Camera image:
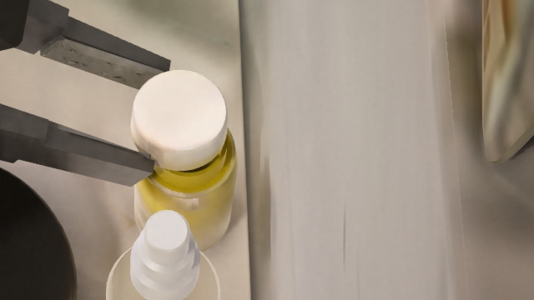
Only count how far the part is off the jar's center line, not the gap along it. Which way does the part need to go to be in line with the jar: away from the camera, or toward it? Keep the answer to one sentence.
It needs to go toward the camera.

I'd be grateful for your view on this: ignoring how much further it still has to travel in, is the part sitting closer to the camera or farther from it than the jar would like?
farther

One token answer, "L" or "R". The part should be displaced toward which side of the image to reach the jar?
R

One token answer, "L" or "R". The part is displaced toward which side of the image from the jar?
L

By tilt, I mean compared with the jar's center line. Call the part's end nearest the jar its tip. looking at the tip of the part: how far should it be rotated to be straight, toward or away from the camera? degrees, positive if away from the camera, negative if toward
+5.8°

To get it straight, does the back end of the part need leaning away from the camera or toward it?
Toward the camera

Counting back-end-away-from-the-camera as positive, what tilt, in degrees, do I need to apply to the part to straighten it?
-5.8 degrees
